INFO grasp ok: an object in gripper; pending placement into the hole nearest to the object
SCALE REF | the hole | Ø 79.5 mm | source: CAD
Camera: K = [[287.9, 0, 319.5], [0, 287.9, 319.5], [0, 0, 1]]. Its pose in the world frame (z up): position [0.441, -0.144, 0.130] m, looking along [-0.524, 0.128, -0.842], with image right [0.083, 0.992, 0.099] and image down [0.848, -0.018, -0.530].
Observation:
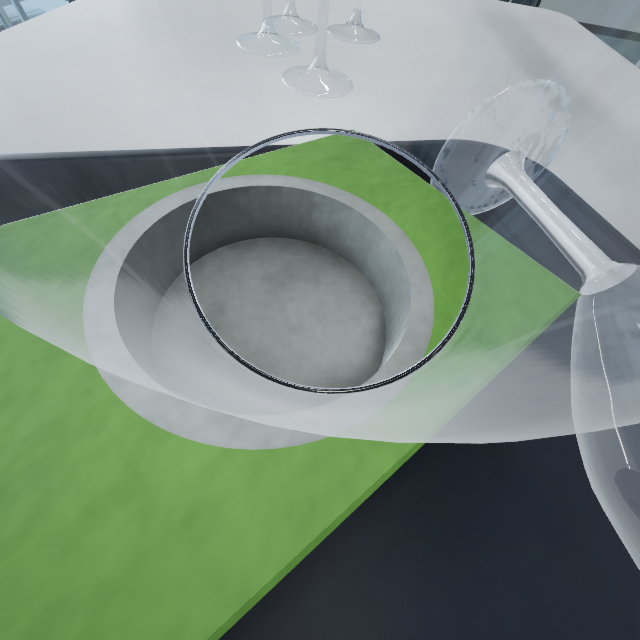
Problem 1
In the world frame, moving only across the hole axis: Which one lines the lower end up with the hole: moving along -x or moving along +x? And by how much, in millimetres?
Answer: -x, 2.7 mm
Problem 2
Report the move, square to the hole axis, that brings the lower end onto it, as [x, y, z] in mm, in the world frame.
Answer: [-2.7, -15.2, 0.0]
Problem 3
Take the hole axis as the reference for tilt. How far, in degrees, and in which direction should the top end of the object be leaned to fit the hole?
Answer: 2.4° to the right
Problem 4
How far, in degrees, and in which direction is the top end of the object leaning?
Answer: 2.4° to the left
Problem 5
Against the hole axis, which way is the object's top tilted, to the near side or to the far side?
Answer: Near side
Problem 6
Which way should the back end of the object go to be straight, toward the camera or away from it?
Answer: Away from the camera, by 17.7°.
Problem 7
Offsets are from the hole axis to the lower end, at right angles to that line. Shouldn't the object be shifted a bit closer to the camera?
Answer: No
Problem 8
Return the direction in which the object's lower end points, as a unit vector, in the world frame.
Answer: [-0.30, 0.07, -0.95]
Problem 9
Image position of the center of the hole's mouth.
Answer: (272, 270)
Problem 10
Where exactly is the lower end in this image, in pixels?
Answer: (331, 247)
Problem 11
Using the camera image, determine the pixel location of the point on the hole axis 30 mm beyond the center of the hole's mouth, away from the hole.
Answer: (265, 166)
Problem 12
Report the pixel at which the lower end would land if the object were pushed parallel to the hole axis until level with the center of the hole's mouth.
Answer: (326, 278)
